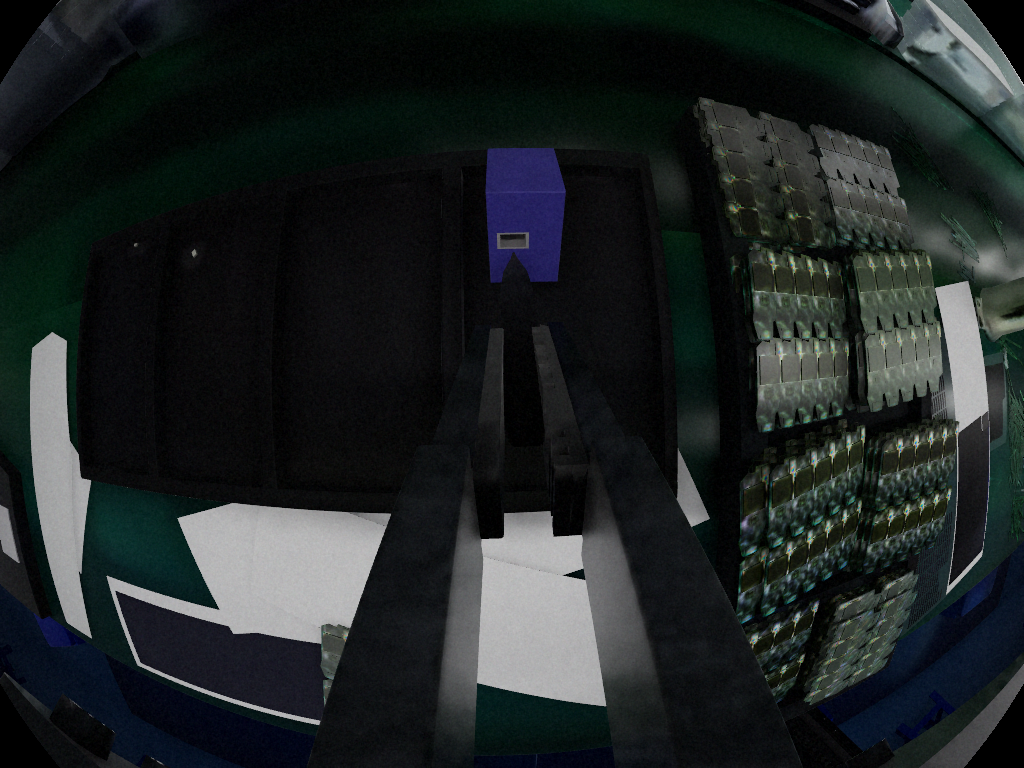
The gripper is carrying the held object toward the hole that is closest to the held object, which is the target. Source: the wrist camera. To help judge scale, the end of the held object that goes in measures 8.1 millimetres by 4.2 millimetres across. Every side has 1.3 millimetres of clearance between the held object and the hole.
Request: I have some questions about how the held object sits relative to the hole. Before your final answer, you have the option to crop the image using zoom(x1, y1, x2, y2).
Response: zoom(450, 220, 570, 340)
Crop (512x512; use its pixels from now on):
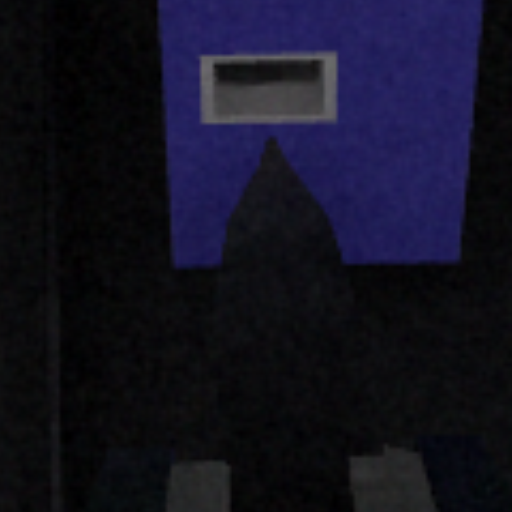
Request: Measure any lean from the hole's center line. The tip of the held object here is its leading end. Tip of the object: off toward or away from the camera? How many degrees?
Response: Away, 24°
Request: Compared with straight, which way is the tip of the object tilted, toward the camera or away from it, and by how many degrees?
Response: Away from the camera, 24°
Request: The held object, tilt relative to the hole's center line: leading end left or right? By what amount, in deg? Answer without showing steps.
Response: 0°
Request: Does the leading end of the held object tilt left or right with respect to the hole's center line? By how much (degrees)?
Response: 0°
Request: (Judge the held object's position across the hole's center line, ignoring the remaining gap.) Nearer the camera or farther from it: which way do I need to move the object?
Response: Nearer the camera.
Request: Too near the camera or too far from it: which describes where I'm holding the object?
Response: Too far from it.
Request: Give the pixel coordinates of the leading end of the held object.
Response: [272, 145]
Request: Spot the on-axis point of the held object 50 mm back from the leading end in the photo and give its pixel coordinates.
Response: [276, 308]
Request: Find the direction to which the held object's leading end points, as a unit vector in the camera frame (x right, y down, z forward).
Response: [0.00, -0.53, 0.85]
